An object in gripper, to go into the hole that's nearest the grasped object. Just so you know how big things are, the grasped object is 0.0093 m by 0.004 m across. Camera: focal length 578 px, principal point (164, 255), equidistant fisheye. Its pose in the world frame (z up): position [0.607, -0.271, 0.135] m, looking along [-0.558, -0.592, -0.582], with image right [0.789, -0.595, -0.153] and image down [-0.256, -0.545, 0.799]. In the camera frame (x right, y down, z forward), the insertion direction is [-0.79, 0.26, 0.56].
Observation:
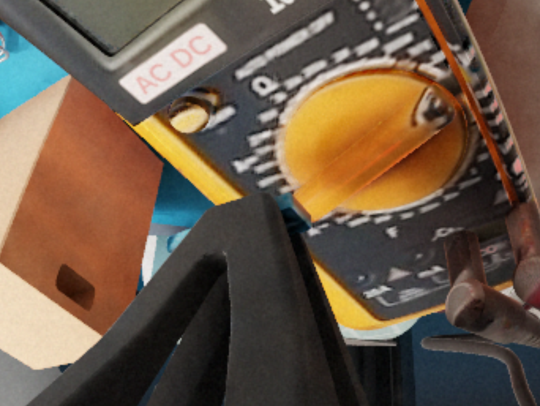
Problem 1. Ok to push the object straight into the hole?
No. Turn the object 7° clockwise, as seen from its back end. Then push it straight in.

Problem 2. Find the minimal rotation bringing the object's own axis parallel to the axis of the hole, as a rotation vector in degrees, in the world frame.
[0, -1, -1]

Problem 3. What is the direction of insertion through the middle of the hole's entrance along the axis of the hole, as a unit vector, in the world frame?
[-1.00, 0.00, 0.00]

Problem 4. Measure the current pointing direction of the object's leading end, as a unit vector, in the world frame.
[-1.00, -0.01, 0.02]

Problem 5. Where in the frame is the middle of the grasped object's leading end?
(178, 253)

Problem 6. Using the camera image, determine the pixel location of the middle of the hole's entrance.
(76, 287)

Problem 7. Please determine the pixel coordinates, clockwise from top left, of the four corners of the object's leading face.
(165, 235), (191, 255), (190, 271), (164, 252)

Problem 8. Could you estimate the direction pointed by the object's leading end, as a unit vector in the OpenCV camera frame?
[-0.78, 0.28, 0.56]

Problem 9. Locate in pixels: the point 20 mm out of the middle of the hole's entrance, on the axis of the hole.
(138, 267)

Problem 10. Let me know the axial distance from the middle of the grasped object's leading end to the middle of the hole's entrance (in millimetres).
31.4

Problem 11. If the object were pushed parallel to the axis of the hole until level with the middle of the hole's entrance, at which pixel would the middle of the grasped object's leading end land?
(74, 287)
